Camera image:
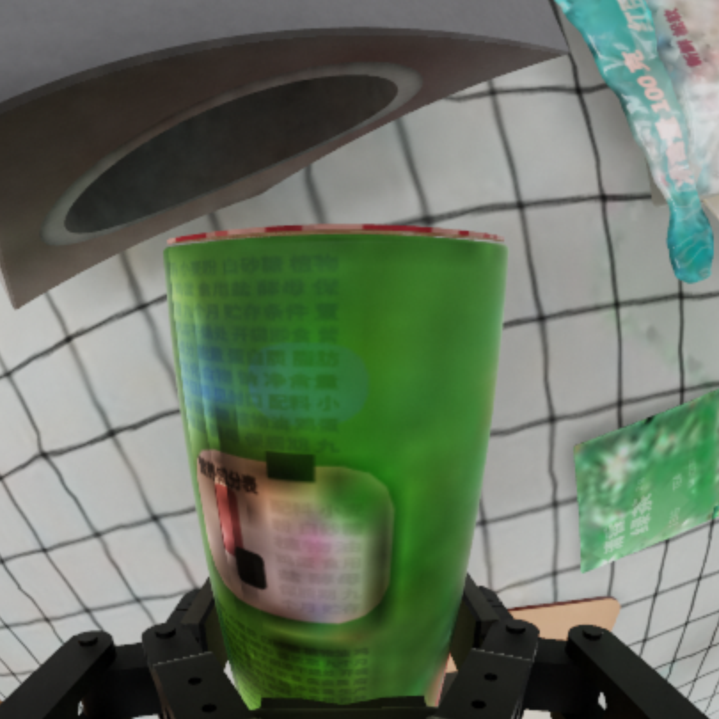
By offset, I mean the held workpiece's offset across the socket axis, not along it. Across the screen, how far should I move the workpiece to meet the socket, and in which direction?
13.3 mm to the left

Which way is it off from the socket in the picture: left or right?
Right

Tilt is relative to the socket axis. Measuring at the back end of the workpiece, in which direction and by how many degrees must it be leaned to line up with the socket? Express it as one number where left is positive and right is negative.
-20.6°

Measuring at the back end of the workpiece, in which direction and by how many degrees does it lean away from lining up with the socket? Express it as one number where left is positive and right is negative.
+20.6°
